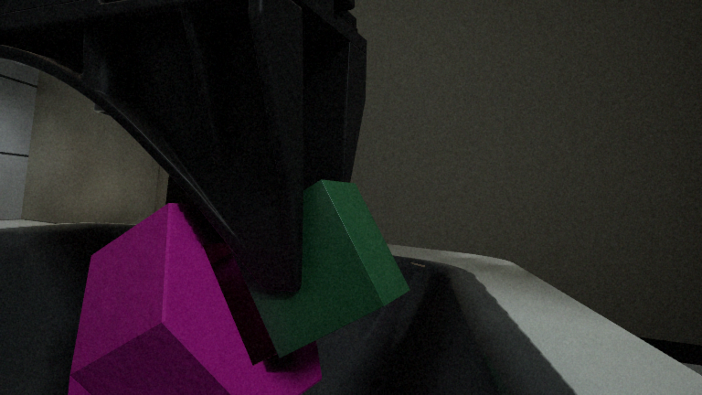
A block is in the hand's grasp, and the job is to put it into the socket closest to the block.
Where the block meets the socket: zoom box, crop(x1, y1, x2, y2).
crop(150, 105, 440, 395)
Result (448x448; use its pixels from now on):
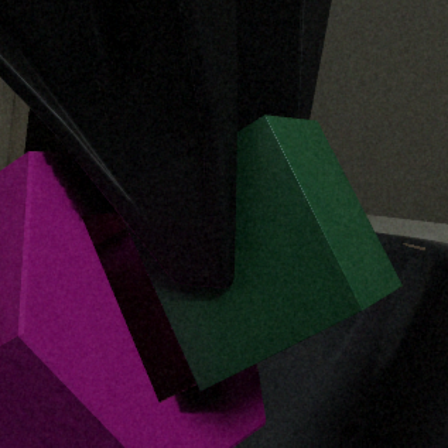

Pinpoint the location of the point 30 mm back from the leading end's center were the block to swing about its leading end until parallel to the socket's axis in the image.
[312, 220]

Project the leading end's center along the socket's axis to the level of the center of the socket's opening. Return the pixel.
[163, 302]

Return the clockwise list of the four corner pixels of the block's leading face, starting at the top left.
[117, 207], [187, 199], [260, 357], [199, 391]

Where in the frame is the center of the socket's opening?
[158, 296]

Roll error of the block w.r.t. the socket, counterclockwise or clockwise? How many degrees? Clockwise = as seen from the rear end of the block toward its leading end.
counterclockwise, 1 deg

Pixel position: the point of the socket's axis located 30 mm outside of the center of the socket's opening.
[273, 232]

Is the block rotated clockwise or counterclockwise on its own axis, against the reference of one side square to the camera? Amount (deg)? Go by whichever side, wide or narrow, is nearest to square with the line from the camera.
clockwise, 6 deg

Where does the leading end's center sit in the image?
[192, 286]

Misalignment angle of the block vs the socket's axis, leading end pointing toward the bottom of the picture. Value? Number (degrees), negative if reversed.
0

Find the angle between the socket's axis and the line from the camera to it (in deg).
56 deg
